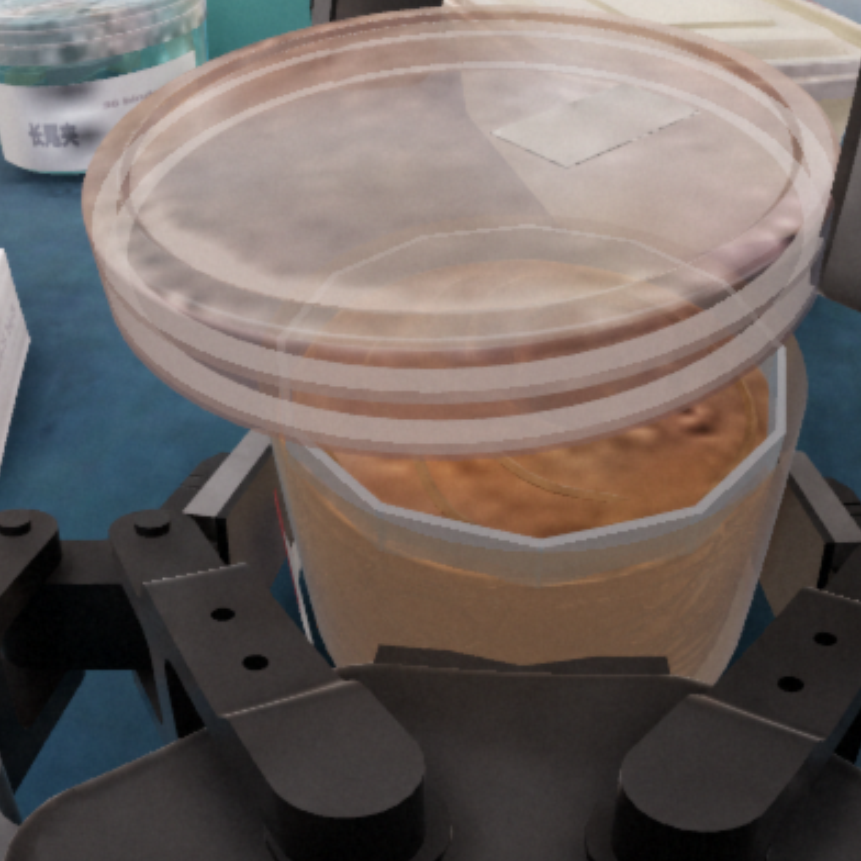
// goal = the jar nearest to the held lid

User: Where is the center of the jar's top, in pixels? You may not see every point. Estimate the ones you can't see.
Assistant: (533, 347)
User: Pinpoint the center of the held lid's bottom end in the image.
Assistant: (463, 196)
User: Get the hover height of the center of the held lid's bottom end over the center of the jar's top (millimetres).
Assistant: 31.5 mm
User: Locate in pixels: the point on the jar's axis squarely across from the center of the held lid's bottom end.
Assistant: (543, 156)
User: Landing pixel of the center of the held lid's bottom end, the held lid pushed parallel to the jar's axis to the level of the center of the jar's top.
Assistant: (463, 399)
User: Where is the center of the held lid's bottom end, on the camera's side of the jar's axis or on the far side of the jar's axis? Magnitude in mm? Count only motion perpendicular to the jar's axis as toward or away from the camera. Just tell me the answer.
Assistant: camera's side, 12.7 mm
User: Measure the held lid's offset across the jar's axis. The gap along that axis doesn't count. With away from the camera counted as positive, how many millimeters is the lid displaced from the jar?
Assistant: -12.7 mm
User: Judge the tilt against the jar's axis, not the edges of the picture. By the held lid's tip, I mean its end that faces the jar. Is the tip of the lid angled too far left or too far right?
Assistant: Too far right
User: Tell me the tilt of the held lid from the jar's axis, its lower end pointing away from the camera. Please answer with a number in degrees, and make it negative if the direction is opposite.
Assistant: 2.6
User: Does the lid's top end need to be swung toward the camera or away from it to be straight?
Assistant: The top end needs to be swung away from the camera.
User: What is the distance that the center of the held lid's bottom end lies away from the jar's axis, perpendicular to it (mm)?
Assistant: 16.2 mm
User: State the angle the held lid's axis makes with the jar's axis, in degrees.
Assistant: 3.8°
